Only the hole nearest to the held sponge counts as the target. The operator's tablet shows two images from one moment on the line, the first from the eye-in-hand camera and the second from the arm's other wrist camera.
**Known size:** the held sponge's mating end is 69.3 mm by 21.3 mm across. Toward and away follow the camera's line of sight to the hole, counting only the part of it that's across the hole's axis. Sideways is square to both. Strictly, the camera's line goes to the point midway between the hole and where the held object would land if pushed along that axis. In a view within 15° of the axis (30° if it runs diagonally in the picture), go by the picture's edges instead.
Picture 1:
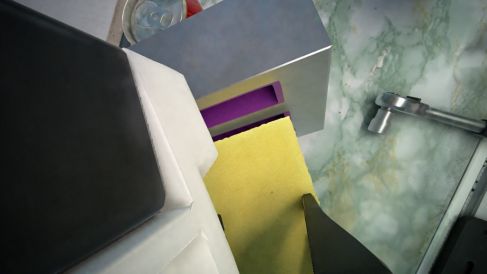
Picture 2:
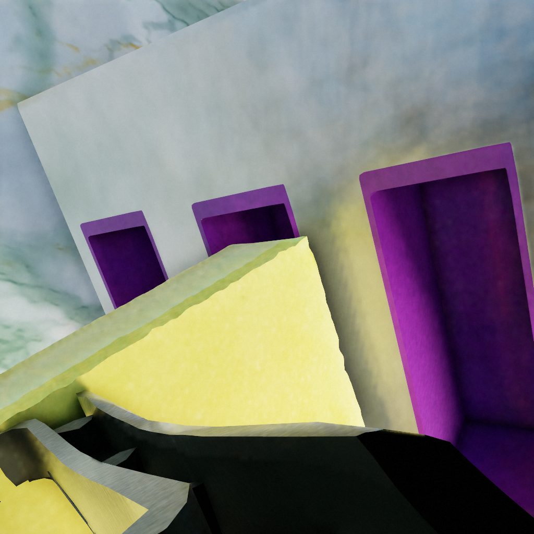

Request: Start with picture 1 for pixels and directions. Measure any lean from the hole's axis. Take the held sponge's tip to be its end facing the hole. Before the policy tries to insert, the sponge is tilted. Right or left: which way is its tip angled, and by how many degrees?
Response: Left, 3 degrees
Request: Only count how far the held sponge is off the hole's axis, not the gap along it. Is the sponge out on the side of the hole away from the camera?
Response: No
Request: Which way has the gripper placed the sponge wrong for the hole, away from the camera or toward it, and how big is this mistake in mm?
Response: Toward the camera, 9.7 mm.
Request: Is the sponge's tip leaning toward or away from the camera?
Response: It's leaning toward the camera.
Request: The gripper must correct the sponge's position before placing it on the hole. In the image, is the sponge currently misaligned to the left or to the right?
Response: To the right
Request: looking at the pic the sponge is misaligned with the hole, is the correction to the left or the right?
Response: to the left
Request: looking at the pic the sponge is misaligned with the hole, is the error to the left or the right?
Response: to the right
